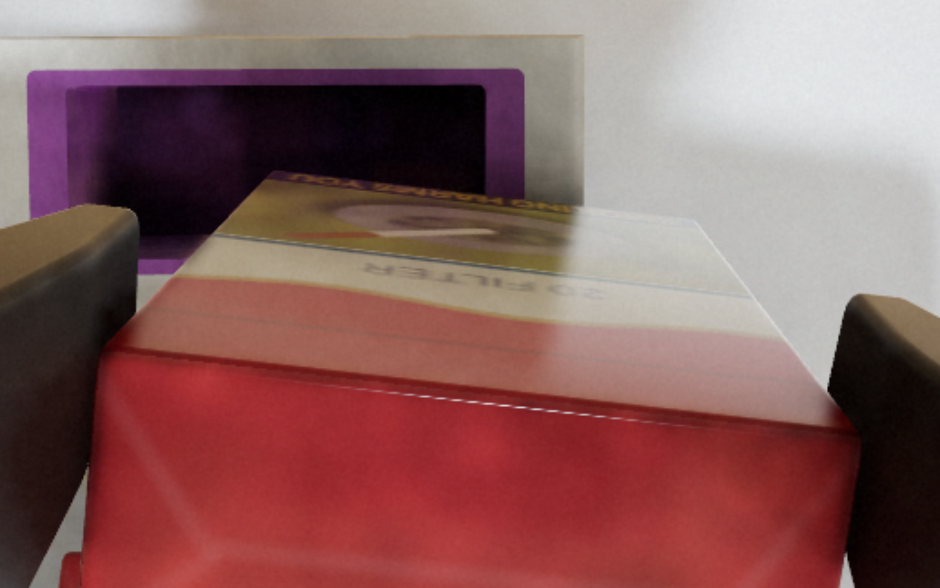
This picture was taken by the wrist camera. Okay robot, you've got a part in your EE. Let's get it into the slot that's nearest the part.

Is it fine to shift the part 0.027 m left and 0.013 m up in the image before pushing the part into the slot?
Not yet. Tilt the part's rear end 4° up in the image, pivoting on its leading end. Roll it 7° counterclockwise, as seen from its rear end. Then make that move, and push it straight in.
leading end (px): x=474, y=278
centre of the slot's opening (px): x=277, y=172
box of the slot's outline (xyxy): [65, 84, 486, 259]
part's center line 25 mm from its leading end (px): x=473, y=326
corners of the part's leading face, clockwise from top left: x=270, y=168, x=697, y=218, x=674, y=385, x=253, y=337
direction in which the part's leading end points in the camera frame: [-0.01, -0.15, 0.99]
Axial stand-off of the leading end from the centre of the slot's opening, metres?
Hard to tell when looking along the axis: about 0.000 to 0.014 m. A side view would help.
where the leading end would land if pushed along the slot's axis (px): x=474, y=269
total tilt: 4°
